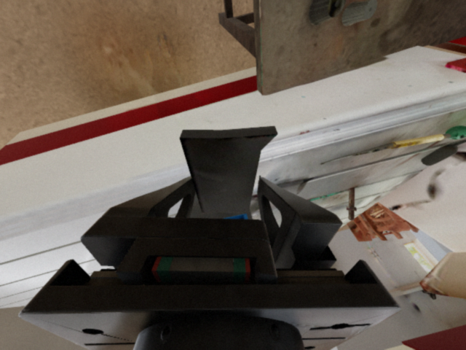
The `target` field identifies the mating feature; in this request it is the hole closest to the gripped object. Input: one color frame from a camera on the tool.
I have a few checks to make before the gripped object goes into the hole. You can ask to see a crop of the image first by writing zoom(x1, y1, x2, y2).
zoom(90, 110, 280, 300)
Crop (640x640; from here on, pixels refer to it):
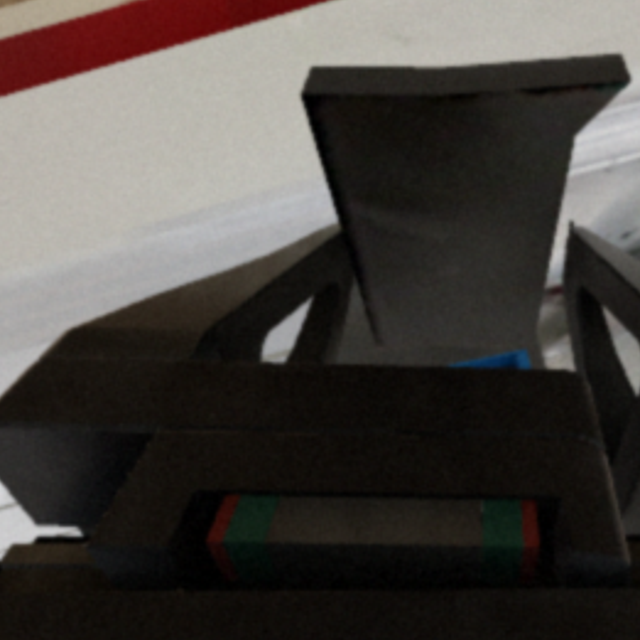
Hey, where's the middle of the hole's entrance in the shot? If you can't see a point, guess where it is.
(458, 382)
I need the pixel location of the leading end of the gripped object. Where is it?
(455, 335)
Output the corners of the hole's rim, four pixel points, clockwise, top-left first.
(393, 379), (516, 353), (524, 384), (397, 412)
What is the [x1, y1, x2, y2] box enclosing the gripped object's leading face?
[377, 320, 533, 350]
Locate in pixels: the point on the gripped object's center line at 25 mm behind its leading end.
(449, 293)
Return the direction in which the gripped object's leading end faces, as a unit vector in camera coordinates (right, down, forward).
[0.03, 0.67, 0.74]
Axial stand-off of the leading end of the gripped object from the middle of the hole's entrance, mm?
Hard to tell at this size: roughly 45 to 70 mm. A closer look would help.
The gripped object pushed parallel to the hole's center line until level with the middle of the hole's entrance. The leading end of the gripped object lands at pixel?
(465, 398)
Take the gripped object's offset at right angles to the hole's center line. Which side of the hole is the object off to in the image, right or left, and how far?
Right, 1.8 mm
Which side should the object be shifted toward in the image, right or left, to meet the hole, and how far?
Left, 1.8 mm
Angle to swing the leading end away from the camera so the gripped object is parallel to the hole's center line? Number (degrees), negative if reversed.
4
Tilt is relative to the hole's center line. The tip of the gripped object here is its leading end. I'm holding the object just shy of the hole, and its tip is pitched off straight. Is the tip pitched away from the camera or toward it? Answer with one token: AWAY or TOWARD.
TOWARD
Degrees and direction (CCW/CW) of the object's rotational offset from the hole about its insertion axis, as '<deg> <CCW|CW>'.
11 CW
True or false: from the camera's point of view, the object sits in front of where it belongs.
True
